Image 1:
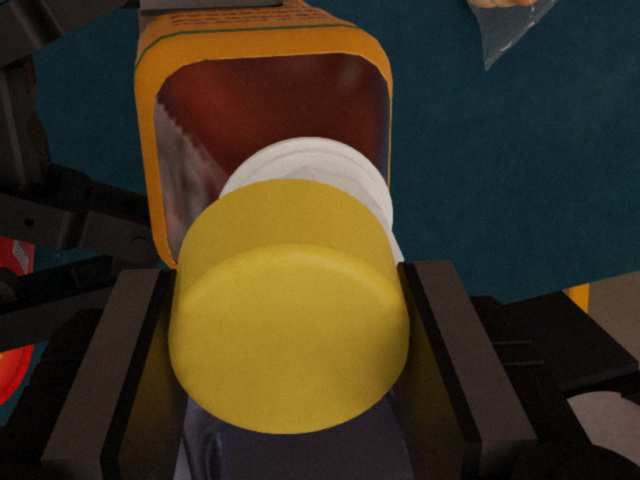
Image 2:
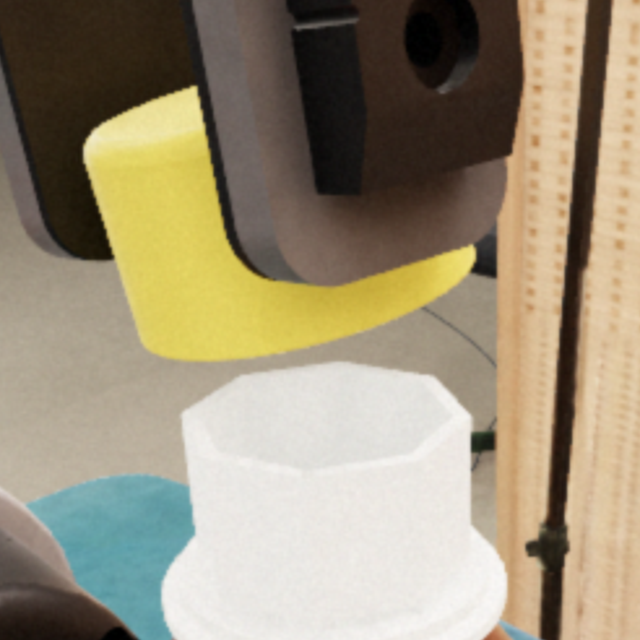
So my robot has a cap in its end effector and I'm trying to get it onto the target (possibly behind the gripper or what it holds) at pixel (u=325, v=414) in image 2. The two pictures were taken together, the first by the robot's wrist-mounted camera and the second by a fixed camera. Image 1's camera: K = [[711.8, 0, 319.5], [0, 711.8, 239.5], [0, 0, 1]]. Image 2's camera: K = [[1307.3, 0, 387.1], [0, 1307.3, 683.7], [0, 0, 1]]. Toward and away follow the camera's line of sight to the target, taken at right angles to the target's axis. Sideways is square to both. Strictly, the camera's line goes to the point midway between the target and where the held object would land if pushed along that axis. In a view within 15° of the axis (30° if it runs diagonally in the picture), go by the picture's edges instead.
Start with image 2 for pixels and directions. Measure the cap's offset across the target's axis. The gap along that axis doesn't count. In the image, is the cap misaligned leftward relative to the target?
Yes
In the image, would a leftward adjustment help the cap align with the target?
No
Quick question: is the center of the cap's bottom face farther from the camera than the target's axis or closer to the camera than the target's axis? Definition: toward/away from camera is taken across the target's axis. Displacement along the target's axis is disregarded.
Farther
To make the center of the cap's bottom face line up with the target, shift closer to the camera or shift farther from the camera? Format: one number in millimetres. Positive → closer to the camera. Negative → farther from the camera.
9
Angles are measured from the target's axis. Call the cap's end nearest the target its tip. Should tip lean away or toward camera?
away
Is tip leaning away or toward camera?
toward
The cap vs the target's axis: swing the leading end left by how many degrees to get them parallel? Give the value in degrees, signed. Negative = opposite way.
11
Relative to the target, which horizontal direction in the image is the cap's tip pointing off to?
Right
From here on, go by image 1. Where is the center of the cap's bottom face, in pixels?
[286, 272]
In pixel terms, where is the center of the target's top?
[327, 269]
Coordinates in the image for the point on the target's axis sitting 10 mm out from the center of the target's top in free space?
[342, 299]
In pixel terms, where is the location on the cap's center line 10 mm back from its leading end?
[289, 316]
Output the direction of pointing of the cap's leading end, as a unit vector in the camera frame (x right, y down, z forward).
[-0.07, -0.54, 0.84]
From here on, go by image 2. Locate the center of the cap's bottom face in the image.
[307, 294]
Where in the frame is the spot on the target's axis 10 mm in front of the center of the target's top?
[319, 302]
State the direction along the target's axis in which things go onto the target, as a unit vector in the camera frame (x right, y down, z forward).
[0.03, 0.82, 0.56]
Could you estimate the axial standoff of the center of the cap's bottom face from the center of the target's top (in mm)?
8
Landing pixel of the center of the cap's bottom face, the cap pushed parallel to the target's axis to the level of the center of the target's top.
[312, 377]
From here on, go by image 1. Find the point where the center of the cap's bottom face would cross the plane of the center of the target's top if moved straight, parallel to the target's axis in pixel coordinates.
[277, 249]
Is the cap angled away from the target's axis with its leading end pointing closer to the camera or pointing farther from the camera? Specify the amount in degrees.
4 degrees closer
